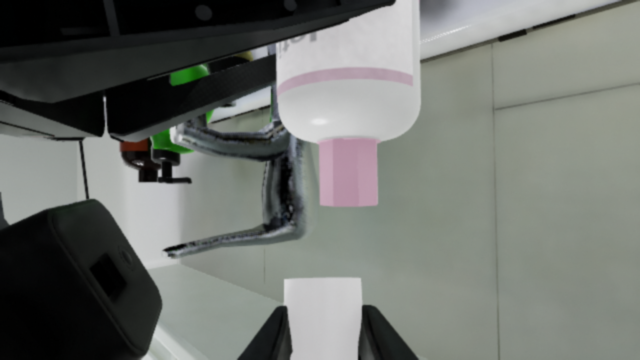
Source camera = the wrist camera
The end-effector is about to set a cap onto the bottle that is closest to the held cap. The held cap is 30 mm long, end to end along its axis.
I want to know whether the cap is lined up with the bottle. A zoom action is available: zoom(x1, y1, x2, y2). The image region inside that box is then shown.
zoom(210, 130, 440, 360)
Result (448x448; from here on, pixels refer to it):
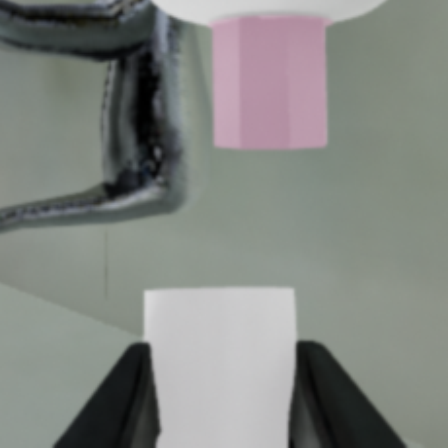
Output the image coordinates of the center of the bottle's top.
(271, 145)
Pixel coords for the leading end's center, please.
(219, 290)
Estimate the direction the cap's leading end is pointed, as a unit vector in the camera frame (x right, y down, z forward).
[-0.02, -0.95, 0.32]
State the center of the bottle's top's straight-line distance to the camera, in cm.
10.0 cm
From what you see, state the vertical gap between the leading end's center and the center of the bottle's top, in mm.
22.9 mm
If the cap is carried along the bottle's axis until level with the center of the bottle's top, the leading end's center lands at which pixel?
(217, 146)
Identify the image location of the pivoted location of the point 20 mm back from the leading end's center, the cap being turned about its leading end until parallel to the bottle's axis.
(221, 416)
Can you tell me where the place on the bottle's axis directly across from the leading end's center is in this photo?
(274, 289)
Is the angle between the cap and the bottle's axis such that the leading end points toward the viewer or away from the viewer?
Away
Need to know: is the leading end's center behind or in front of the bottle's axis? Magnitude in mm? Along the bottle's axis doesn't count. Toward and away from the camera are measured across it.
Unclear from this view: somewhere between 14.0 mm in front and 3.0 mm behind. A closer look or another angle would help.
